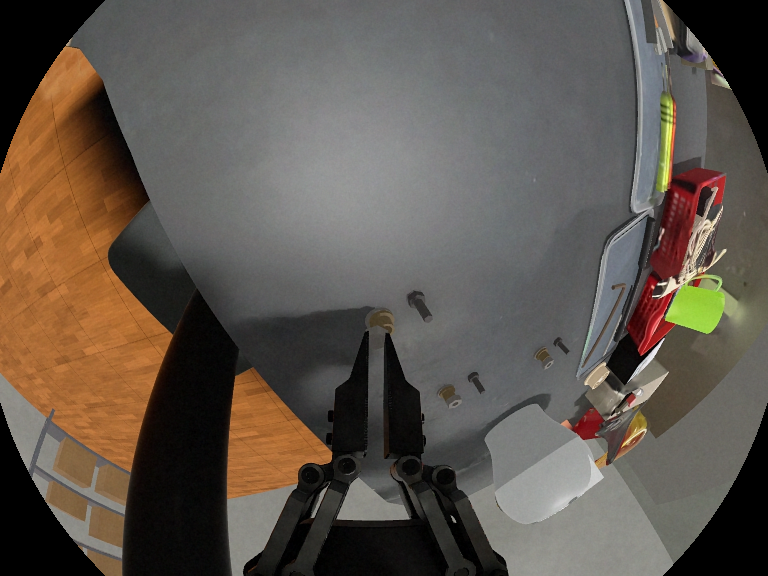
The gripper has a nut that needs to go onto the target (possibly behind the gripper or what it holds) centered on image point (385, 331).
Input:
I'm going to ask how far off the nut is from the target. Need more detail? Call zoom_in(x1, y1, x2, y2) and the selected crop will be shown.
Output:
zoom_in(330, 280, 430, 380)
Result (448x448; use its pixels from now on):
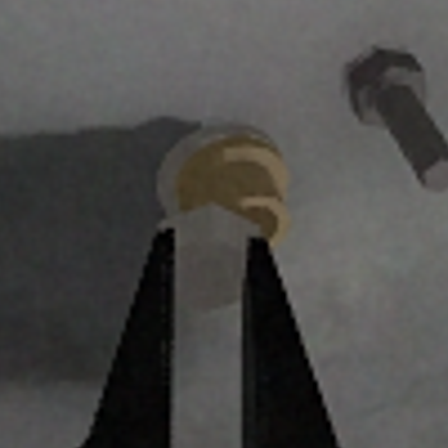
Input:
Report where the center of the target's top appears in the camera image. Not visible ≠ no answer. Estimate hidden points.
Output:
(250, 229)
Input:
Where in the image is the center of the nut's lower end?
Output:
(208, 242)
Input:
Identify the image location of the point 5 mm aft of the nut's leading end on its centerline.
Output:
(208, 276)
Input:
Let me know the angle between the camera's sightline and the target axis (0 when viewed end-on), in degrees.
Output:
45°
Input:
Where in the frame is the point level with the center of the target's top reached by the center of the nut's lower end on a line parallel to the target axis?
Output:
(201, 226)
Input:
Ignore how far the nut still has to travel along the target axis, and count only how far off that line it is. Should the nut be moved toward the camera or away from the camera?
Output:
away from the camera
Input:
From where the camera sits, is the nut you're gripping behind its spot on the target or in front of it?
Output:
In front
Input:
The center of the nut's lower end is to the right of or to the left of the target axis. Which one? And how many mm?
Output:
left, 5.1 mm
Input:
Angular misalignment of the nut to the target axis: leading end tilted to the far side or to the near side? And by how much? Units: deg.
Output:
near side, 1°
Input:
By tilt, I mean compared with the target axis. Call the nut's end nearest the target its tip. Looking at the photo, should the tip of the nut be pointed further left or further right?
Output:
It should be pointed further left.
